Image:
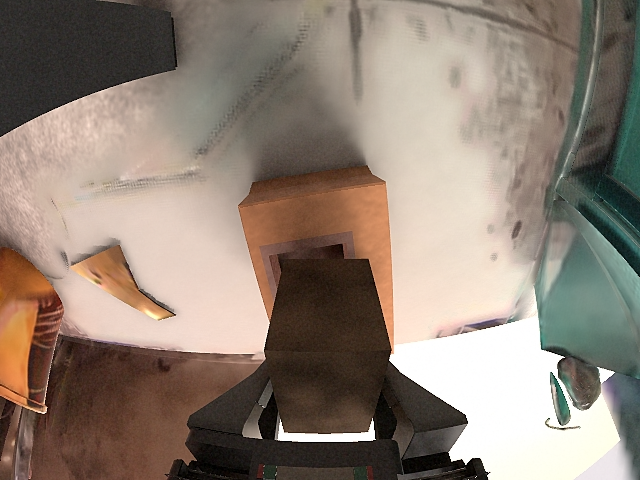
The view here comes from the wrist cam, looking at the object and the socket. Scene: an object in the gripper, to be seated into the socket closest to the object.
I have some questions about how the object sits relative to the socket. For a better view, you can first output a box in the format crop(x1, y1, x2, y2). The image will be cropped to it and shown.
crop(200, 180, 450, 430)
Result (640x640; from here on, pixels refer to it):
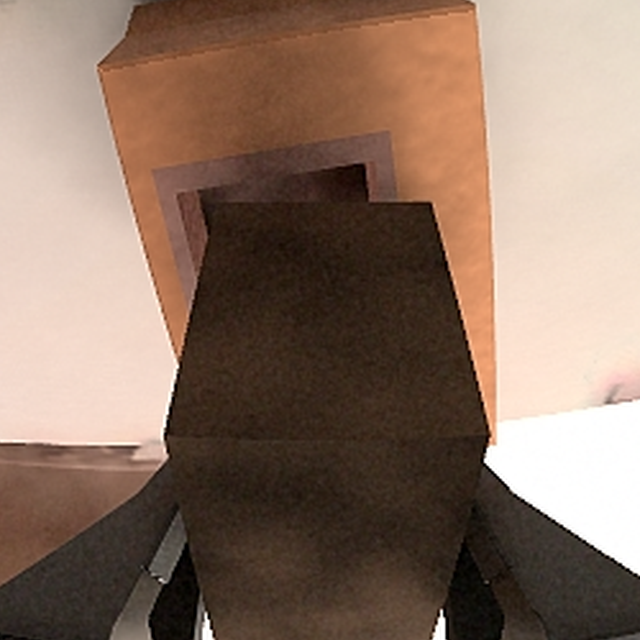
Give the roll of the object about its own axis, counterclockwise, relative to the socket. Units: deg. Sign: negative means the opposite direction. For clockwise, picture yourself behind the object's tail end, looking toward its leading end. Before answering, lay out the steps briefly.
Across its leading end, its midline runs from [227, 332] to [418, 331]
Matched to the socket, that would run from [229, 342] to [418, 321]
So it's rolled about 8° clockwise
Final answer: -8
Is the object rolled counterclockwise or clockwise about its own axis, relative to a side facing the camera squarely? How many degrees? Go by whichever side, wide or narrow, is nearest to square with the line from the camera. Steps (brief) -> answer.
Across its leading end, its midline runs from [227, 332] to [418, 331]
Square to the camera, that would run from [227, 333] to [418, 330]
So it's rolled about 1° clockwise
Final answer: Clockwise, 1°
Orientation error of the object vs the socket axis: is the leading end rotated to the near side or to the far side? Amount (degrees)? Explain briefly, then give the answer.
Leading end at [323, 332]
50 mm back along its center line: [324, 486]
If it were straight, that would be at [341, 469]
The difference has a component of 16.3 px to the far side
At about 3.21 px/mm, that's 16.3 / 3.21 = 5.1 mm
Its tail end leans asin(5.1 / 50) = 6° that way, so its leading end points to the near side
Final answer: Near side, 6°
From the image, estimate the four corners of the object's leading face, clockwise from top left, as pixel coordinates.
[216, 201], [431, 201], [406, 431], [238, 431]
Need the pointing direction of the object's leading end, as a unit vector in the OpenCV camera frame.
[0.01, -0.45, 0.89]
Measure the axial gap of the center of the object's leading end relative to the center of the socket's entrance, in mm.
10.2 mm
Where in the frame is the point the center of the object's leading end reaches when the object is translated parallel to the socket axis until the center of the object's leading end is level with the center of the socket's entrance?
[320, 311]
